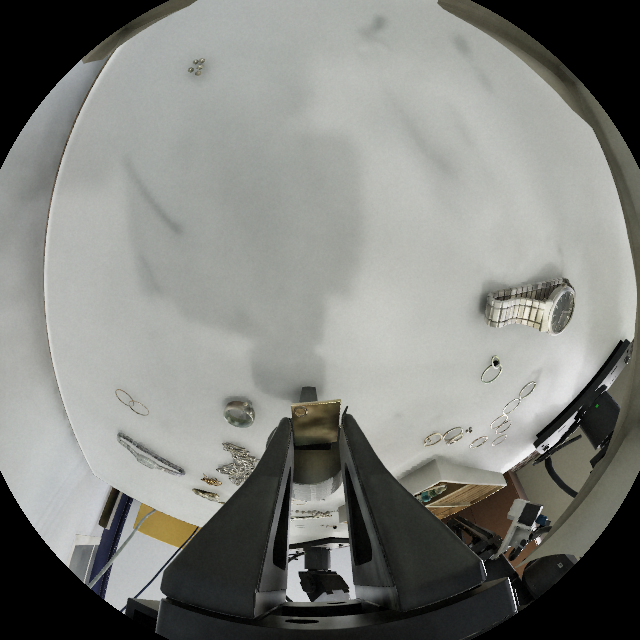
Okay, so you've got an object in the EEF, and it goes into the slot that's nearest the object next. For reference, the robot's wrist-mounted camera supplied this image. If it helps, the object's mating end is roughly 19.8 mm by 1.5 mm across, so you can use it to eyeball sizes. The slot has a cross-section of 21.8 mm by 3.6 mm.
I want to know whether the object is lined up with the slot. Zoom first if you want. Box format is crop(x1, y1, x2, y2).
crop(250, 360, 370, 480)
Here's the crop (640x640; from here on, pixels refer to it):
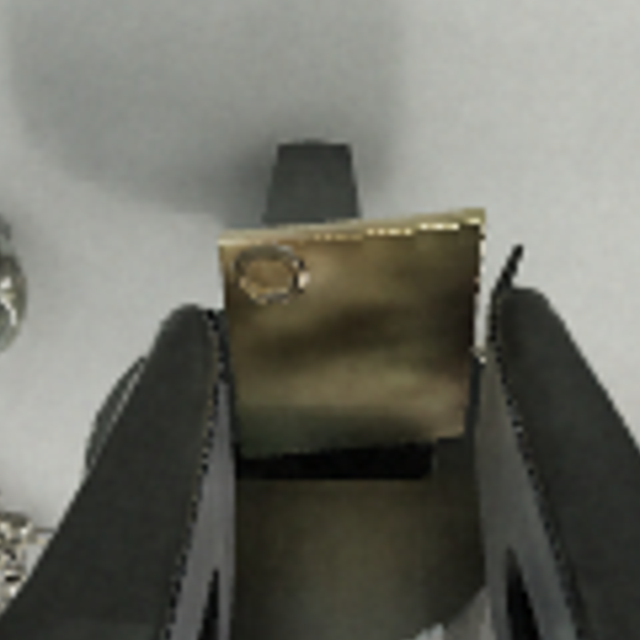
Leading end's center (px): (354, 444)
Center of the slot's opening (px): (307, 462)
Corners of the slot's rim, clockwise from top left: (182, 442), (433, 444), (435, 478), (179, 476)
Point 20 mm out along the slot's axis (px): (301, 328)
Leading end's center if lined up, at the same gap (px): (307, 453)
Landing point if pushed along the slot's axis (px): (354, 453)
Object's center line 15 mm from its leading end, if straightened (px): (355, 344)
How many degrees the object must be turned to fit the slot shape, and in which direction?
6° clockwise
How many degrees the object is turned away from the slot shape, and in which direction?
6° counterclockwise
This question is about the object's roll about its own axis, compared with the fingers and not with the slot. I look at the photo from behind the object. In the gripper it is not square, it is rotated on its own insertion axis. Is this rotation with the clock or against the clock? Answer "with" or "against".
against
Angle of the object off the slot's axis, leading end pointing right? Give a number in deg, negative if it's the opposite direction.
3
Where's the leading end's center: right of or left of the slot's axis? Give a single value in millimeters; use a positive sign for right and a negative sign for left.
4.0
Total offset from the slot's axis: 4.1 mm
